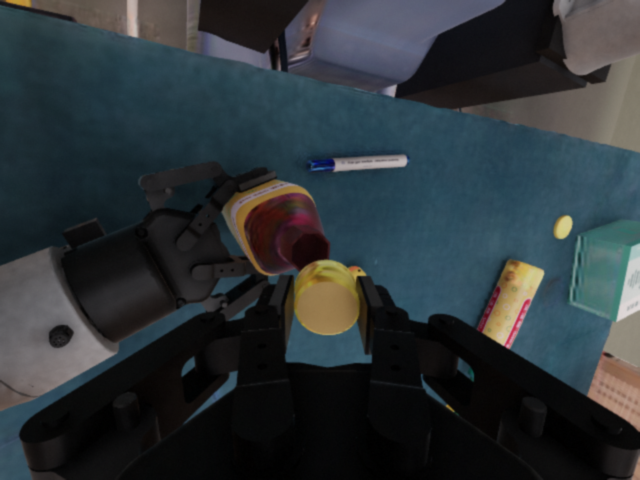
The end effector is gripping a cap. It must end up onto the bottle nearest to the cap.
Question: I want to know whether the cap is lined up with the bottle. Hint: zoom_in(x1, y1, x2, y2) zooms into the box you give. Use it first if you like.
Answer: zoom_in(260, 200, 390, 330)
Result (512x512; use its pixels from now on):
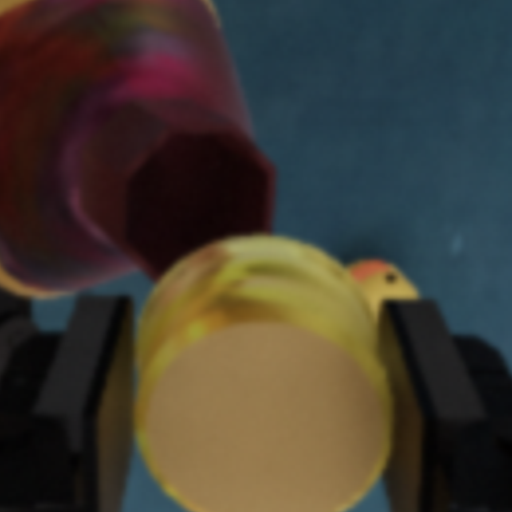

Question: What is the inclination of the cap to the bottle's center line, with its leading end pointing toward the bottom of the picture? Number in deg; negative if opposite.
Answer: -1

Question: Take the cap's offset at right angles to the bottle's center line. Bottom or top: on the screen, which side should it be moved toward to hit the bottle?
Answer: top

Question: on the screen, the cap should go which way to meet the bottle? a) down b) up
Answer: b

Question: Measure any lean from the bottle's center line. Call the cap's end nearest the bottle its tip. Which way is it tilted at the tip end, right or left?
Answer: right

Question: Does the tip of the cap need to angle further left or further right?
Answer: Further left

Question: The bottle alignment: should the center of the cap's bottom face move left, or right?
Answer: Right

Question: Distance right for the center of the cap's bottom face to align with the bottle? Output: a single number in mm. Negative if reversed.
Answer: 1

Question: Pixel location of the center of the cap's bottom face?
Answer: (257, 346)

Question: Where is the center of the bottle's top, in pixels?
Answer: (197, 205)

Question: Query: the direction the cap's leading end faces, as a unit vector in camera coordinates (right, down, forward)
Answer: [0.00, -0.28, 0.96]

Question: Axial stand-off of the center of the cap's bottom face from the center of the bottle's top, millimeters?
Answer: 25 mm

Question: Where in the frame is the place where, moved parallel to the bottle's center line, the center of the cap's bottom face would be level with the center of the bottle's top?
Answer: (192, 286)

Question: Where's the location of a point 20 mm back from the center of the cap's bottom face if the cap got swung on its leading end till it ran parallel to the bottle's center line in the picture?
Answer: (324, 407)
